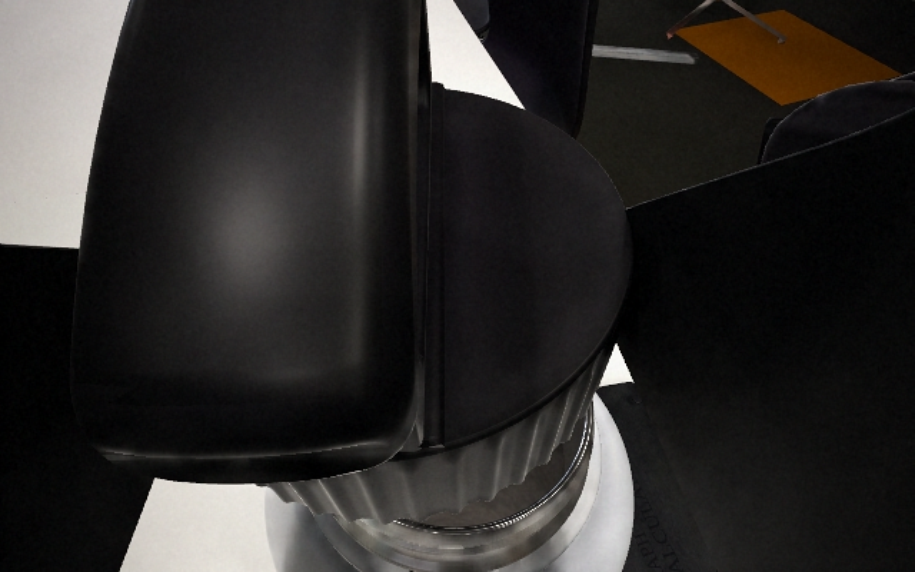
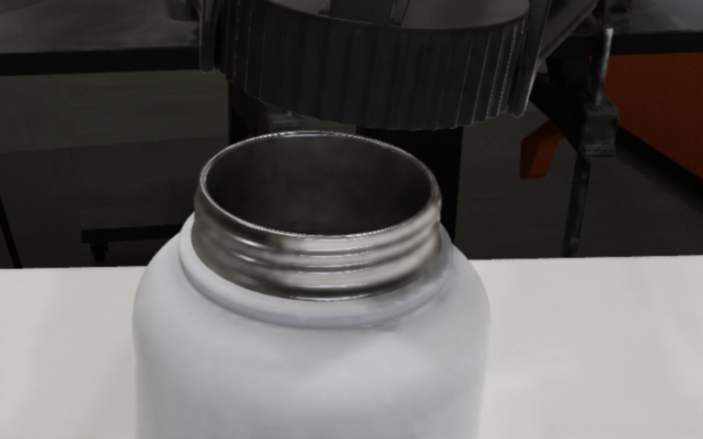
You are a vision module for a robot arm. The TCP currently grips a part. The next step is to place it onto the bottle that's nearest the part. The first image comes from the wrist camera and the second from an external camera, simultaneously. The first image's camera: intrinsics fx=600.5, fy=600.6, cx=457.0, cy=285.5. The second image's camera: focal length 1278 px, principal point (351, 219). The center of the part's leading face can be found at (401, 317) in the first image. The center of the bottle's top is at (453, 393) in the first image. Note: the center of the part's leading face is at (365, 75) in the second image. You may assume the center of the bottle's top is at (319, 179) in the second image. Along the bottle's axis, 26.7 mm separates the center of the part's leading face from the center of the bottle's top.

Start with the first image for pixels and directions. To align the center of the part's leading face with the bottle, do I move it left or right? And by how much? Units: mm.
9.6 mm right
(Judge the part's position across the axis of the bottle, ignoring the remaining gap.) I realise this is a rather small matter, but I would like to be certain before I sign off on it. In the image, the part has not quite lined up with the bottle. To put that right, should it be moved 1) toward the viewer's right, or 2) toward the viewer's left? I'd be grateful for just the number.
1
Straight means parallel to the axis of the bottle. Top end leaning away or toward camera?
toward
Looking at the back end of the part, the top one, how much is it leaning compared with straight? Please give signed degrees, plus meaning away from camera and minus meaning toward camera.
-4°
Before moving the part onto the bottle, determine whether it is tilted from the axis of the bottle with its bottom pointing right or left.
Right
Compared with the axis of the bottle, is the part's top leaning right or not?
No
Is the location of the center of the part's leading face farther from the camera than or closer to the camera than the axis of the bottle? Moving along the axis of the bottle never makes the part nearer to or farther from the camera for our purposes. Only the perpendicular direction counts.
Closer
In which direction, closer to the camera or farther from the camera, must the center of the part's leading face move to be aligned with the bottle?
Farther
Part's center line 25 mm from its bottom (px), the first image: (381, 210)
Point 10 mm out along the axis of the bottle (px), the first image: (455, 365)
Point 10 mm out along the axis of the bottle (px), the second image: (320, 141)
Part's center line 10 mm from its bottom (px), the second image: (371, 33)
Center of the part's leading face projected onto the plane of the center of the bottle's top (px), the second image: (359, 179)
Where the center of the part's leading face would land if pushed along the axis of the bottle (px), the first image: (406, 402)
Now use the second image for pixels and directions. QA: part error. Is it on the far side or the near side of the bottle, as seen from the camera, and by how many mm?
Far side, 0.8 mm
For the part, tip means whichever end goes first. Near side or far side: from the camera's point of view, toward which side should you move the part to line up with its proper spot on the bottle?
Near side
